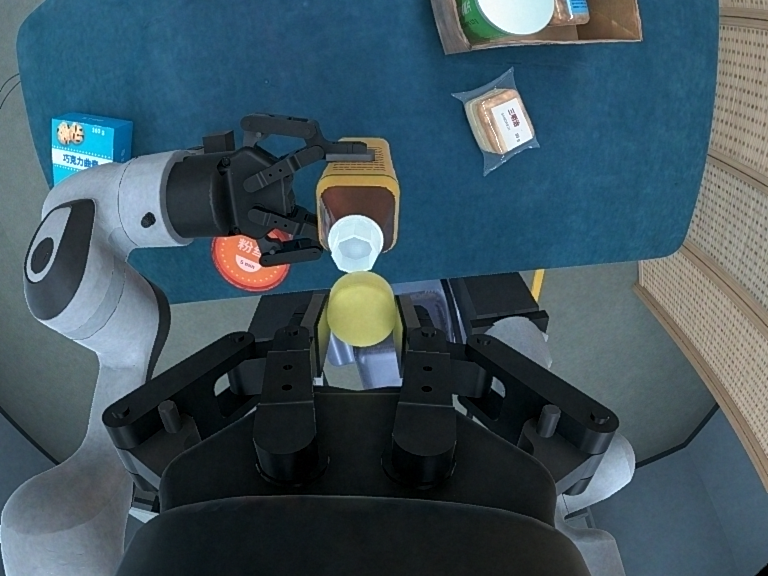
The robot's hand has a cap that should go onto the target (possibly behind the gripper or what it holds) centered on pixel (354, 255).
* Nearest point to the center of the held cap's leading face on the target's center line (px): [351, 293]
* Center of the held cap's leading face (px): [361, 301]
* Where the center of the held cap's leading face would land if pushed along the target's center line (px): [363, 262]
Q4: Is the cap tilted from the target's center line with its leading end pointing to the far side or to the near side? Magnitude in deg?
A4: Far side, 14 deg
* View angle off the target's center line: 30 deg
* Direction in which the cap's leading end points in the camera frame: [-0.06, -0.36, 0.93]
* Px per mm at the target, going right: 1.8
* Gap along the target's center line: 35.7 mm
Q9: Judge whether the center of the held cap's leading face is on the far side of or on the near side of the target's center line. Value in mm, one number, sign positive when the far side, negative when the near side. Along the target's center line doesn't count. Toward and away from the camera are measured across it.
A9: 4.5
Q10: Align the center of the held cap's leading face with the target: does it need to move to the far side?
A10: No
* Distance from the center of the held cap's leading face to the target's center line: 6.7 mm
